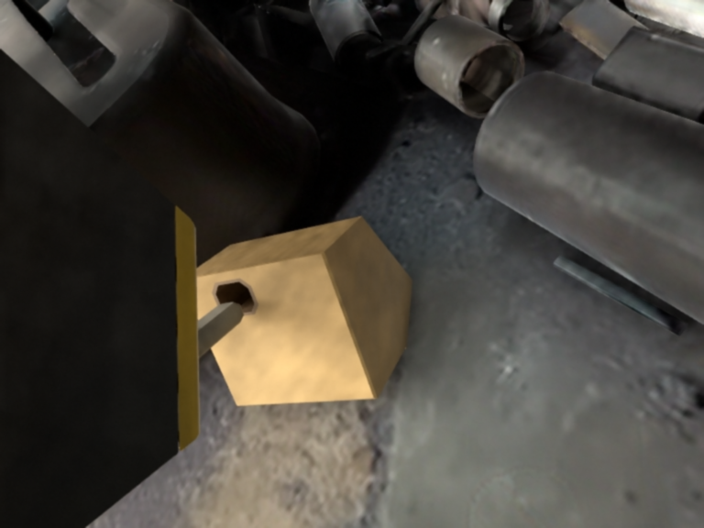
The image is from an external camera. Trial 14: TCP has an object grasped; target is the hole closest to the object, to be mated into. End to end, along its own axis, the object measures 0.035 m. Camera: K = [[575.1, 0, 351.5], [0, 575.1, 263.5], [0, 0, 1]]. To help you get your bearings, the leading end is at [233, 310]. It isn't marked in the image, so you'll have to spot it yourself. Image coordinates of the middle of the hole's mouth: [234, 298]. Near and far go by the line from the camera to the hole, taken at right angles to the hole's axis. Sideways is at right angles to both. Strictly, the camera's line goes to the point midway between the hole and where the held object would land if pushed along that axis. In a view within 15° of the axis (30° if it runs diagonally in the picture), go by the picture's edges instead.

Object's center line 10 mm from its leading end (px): [210, 329]
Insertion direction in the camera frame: [0.37, -0.40, 0.84]
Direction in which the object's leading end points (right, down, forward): [0.37, -0.37, 0.85]
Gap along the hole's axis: 2.6 mm
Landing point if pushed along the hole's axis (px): [239, 305]
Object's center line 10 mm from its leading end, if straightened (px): [210, 330]
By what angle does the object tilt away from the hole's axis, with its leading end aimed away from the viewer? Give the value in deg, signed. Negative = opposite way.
+1
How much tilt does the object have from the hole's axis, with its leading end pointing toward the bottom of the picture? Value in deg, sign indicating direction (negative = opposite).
+1
